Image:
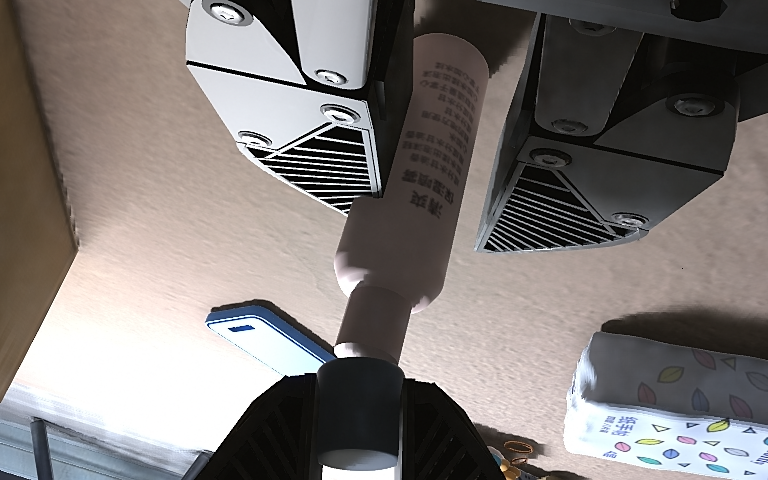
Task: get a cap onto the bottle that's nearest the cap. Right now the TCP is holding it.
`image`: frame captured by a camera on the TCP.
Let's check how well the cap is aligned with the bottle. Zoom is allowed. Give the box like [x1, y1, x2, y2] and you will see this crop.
[280, 260, 500, 480]
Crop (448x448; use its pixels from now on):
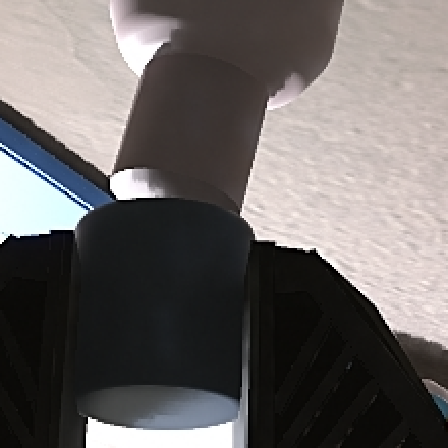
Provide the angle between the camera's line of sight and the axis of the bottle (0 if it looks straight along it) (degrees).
68
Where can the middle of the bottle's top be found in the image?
[174, 199]
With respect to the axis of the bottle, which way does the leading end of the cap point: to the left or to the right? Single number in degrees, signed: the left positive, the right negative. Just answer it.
12
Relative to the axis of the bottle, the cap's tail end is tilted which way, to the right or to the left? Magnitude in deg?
12° right
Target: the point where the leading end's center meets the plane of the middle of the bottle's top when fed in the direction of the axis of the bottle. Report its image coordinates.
[173, 197]
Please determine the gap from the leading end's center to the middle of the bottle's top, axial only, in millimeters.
2.8
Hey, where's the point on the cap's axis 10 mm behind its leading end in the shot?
[159, 345]
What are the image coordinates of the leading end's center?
[165, 227]
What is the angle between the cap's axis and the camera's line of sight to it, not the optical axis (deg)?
68
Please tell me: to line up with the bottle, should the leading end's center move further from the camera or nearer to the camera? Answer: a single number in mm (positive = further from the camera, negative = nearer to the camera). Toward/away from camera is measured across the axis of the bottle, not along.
0.5
